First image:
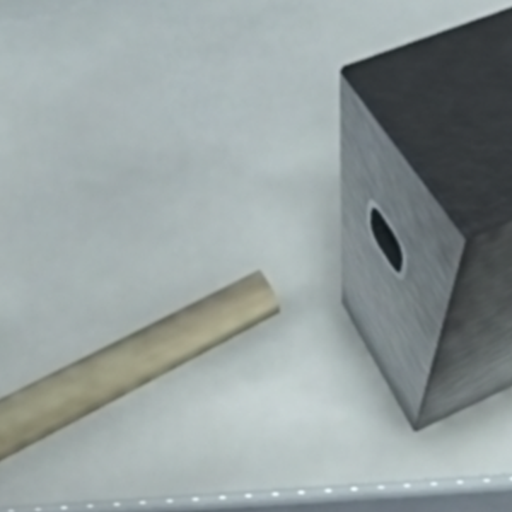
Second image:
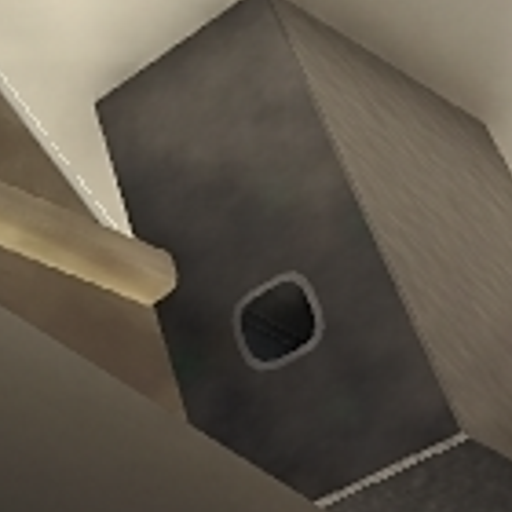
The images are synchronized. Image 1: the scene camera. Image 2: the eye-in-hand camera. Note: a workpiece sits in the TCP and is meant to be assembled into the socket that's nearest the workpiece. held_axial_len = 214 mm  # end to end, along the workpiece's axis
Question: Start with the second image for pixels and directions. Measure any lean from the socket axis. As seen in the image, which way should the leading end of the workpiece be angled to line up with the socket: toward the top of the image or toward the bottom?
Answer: bottom
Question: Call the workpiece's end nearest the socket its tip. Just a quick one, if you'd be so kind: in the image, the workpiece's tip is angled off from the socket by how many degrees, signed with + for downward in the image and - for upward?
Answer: -4°
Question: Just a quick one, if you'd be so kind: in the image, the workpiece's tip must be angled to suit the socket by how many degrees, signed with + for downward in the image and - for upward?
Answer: +4°
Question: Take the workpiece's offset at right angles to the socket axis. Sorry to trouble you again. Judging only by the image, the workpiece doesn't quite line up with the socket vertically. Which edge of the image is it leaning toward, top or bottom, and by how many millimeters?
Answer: Bottom, 1.9 mm
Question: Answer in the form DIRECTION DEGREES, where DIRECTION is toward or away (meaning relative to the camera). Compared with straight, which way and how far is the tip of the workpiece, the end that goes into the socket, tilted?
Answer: toward 3
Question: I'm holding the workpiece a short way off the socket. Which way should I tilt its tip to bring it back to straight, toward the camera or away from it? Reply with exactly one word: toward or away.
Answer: away
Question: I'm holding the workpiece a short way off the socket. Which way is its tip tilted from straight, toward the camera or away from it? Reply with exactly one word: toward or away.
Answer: toward
